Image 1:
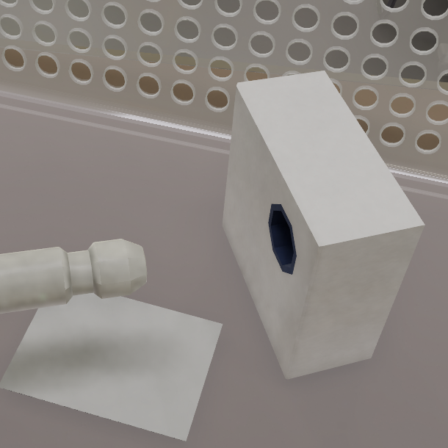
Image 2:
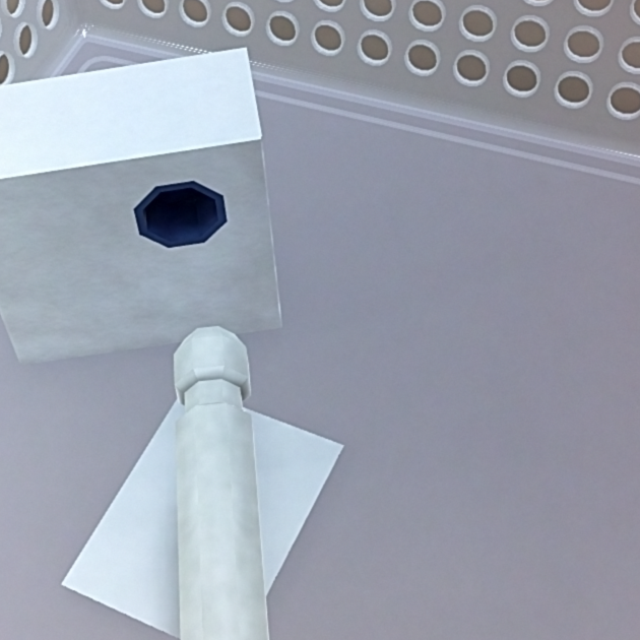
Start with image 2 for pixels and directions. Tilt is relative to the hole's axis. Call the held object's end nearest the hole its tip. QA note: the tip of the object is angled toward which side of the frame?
Right
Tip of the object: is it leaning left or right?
Right.
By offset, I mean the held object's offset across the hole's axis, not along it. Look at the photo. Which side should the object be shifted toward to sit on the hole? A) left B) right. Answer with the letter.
A
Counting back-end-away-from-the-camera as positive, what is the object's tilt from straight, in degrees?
-1.8 degrees
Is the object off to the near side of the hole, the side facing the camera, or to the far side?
near
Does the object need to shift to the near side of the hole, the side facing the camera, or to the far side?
far
